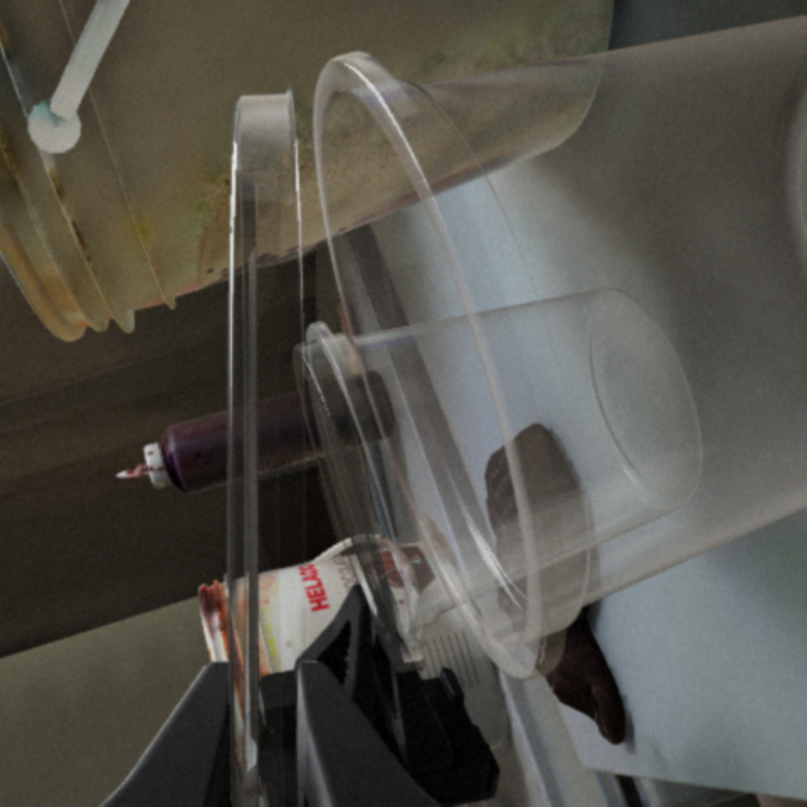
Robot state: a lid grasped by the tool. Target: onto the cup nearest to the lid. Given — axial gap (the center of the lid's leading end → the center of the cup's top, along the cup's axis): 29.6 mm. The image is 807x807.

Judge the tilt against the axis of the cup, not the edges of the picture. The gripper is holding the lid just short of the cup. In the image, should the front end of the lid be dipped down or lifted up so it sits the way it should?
up

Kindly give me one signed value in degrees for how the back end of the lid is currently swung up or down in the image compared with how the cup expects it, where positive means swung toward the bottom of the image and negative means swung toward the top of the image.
-17°

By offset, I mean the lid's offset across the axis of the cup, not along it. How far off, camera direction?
25.6 mm too close to the camera.

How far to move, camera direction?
25.6 mm away from the camera.

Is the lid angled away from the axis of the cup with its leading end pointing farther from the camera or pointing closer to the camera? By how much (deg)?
1° closer

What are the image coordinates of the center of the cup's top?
[406, 374]

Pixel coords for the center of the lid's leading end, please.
[286, 490]

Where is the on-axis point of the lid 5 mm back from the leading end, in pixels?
[256, 490]

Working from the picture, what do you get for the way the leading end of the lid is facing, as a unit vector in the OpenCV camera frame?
[1.00, 0.00, 0.01]

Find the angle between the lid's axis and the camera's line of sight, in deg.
88

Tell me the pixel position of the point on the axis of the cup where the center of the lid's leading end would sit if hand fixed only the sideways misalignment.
[260, 419]

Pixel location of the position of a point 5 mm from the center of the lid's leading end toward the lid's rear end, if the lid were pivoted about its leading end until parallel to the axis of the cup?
[257, 499]

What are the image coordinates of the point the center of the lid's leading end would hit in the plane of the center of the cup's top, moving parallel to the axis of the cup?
[457, 437]
